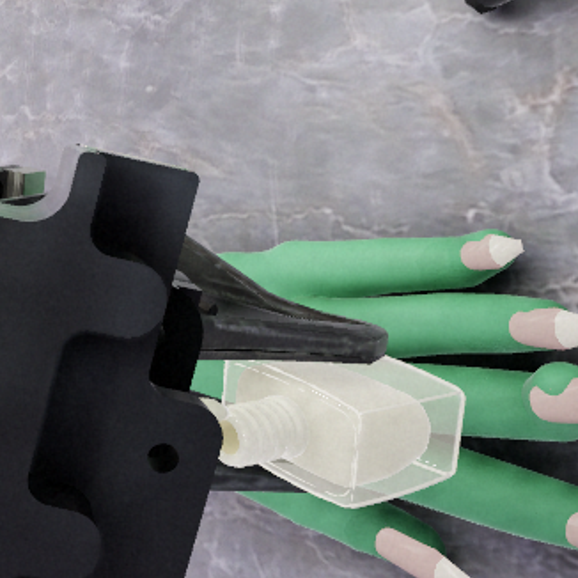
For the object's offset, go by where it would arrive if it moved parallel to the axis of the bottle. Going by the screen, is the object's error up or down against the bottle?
The error is up on the screen.
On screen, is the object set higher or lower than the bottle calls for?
higher
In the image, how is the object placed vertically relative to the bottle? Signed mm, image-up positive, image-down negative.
+4.5 mm
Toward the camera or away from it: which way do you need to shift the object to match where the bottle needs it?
Away
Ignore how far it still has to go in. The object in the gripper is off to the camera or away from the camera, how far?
To the camera, 5.6 mm.
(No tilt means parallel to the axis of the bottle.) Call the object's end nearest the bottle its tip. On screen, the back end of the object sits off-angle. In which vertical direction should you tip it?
Down
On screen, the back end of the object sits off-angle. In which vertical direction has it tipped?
Up
